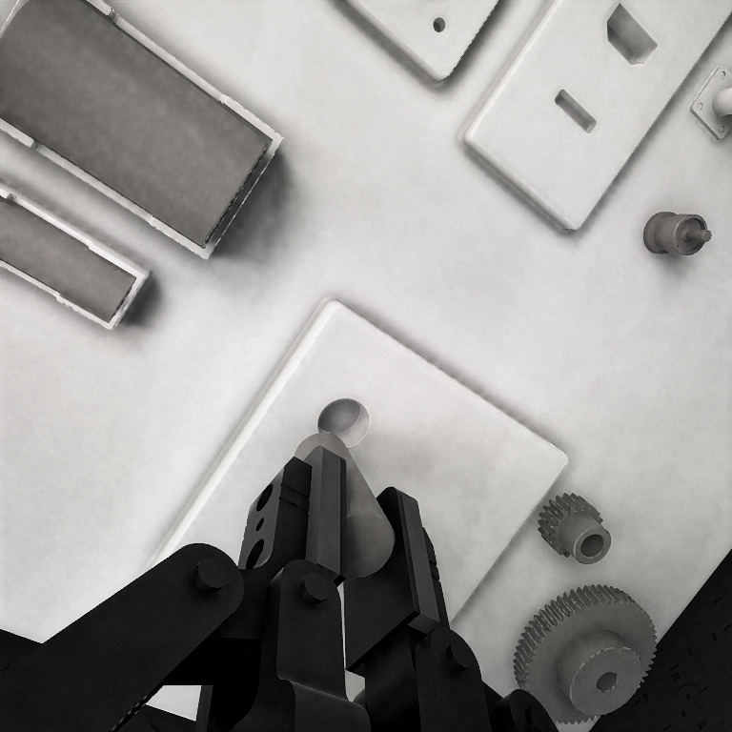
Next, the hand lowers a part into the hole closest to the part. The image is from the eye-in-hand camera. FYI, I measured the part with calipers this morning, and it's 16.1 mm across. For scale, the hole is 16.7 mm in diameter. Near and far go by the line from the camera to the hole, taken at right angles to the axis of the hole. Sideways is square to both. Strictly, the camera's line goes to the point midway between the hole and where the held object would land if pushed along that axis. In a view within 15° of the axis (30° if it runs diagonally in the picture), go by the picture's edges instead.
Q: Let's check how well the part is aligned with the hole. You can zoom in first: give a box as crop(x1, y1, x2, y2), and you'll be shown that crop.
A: crop(170, 340, 430, 600)
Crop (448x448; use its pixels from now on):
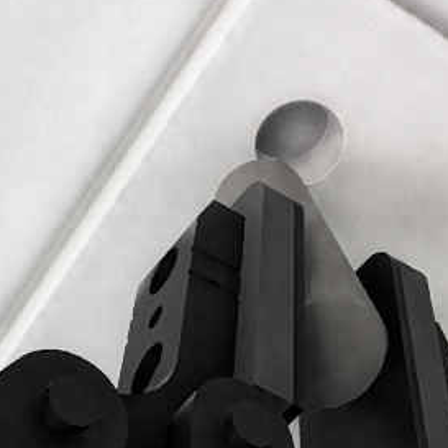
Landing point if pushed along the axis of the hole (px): [245, 165]
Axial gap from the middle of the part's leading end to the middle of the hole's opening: 17.1 mm

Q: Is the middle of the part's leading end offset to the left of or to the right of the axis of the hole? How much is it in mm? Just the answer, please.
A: 10.8 mm left
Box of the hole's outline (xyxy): [255, 101, 343, 185]

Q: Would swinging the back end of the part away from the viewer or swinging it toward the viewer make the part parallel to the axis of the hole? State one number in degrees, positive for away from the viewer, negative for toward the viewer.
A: 1
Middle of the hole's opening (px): [300, 143]

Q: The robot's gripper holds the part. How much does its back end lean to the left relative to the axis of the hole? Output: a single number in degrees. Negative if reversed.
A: -1
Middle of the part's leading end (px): [260, 203]
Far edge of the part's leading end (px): [279, 241]
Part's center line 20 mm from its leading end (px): [282, 253]
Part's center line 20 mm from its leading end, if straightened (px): [281, 257]
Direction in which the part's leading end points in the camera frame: [-0.24, -0.23, 0.94]
